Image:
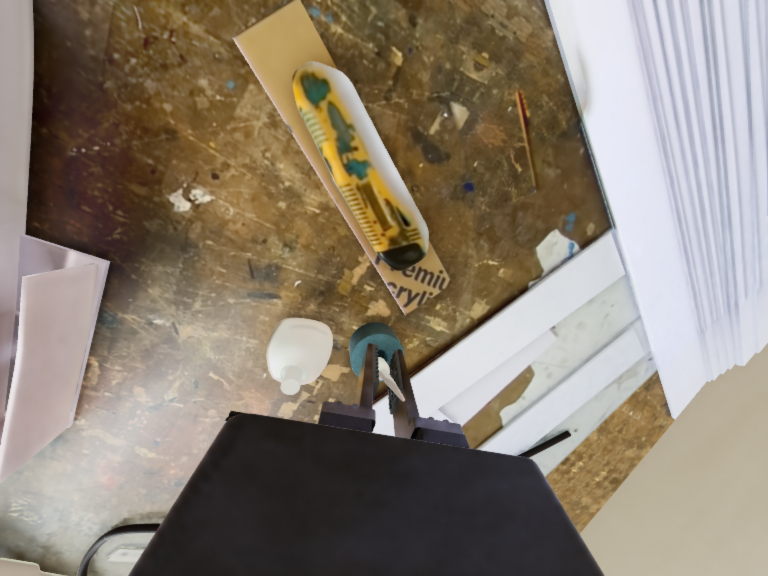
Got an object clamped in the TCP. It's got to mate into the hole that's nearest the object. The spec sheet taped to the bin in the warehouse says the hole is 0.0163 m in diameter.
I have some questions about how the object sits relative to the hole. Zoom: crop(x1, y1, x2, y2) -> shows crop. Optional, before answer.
crop(320, 330, 440, 450)
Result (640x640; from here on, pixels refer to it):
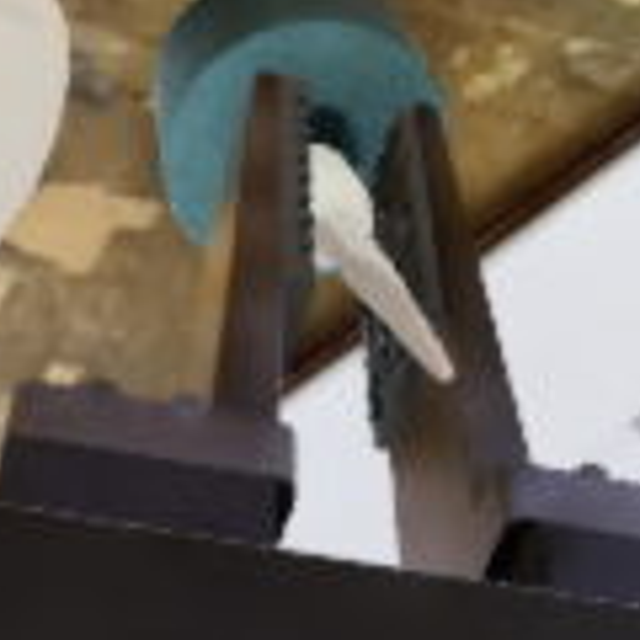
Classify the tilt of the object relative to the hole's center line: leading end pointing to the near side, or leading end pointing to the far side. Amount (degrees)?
far side, 20 deg
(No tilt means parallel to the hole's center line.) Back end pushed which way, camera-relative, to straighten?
Away from the camera.
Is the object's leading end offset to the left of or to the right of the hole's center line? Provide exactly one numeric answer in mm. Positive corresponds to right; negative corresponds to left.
-2.1
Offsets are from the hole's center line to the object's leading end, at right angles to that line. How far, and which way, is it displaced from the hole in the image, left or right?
2.1 mm left
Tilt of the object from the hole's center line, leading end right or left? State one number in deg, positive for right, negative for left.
-5
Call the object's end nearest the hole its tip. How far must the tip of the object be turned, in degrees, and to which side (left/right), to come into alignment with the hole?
5 degrees, right
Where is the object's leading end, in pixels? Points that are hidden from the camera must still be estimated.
(307, 194)
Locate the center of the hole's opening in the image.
(310, 154)
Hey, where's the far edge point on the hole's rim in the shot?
(324, 200)
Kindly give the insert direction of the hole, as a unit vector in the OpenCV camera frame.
[-0.18, -0.26, 0.95]
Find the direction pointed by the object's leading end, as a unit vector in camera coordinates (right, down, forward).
[-0.18, 0.09, 0.98]
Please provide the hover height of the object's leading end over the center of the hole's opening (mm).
10.7 mm
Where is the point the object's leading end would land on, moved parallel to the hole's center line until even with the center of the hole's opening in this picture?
(295, 155)
